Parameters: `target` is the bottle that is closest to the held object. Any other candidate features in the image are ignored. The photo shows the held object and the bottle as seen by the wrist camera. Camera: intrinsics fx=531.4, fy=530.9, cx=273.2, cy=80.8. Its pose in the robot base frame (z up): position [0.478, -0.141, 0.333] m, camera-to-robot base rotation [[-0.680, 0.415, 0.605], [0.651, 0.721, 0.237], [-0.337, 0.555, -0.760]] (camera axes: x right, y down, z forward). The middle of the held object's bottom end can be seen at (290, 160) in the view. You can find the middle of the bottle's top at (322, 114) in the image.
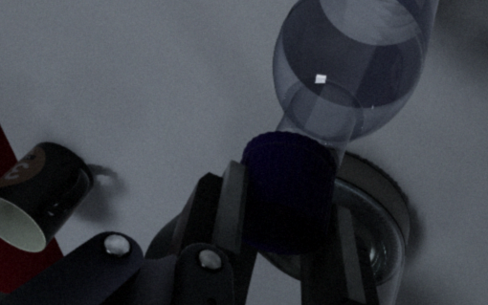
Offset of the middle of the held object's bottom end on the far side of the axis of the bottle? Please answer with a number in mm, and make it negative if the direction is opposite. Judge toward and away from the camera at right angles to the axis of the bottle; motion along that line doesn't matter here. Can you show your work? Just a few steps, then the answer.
Leading end at (290, 160), bottle at (322, 114)
Gap along the axis ≈ 31.8 mm
Pushed straight on, it lands at (317, 101)
Its miss has a component of 10.0 px toward the camera
Scale that way ≈ 2.08 px/mm
Offset = 10.0 / 2.08 = 4.8 mm
So: -4.8

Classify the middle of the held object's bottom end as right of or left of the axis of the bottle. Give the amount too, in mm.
Left, 3.4 mm

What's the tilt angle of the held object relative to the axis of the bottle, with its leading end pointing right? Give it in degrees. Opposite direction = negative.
-10

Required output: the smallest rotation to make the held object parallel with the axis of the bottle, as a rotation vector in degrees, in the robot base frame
[12, 0, 0]

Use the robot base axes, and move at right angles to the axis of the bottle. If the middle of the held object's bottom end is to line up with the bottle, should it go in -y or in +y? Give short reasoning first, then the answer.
Move right ≈ 3.4 mm, along [-0.50, 0.86, 0.00]
Move away from the camera ≈ 4.8 mm, along [0.86, 0.50, 0.00]
y: 3.4 × 0.86 + 4.8 × 0.5 = 5.3 mm
So: +y

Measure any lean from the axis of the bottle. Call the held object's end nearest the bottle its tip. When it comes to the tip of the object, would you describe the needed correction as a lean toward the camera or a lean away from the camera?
Away

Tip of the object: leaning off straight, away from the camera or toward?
Toward

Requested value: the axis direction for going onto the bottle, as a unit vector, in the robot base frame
[0.00, 0.00, -1.00]
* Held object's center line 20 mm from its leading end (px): (277, 215)
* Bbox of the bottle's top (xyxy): [281, 79, 364, 147]
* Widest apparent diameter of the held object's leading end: 95 px
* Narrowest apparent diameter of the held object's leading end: 55 px
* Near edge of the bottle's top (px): (336, 84)
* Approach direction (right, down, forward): [0.34, -0.56, 0.76]
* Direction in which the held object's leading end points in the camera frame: [0.20, -0.70, 0.69]
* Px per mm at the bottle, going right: 2.7
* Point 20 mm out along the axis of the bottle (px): (306, 150)
